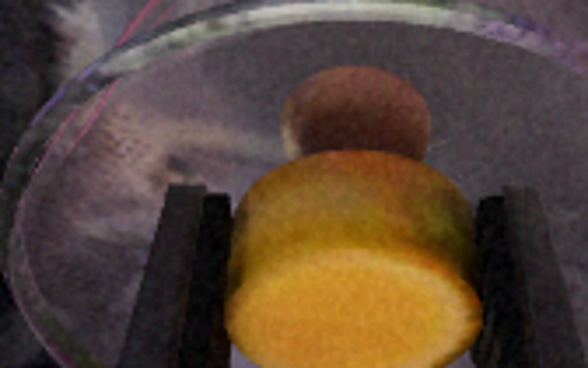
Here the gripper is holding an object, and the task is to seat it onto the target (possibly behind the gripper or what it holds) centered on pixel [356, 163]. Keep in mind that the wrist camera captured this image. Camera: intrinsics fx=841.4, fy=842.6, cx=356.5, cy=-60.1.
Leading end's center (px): [353, 224]
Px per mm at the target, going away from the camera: 4.5
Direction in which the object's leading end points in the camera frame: [0.02, -0.58, 0.82]
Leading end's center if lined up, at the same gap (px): [353, 257]
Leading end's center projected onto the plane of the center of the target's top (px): [356, 131]
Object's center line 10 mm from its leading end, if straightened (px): [351, 291]

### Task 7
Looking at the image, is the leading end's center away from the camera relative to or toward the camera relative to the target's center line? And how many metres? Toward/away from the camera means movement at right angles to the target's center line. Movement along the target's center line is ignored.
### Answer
0.0069 m toward

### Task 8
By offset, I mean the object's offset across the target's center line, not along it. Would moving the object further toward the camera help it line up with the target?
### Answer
No

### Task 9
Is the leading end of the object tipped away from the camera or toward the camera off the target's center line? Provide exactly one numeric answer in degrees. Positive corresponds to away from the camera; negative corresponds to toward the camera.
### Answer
-3
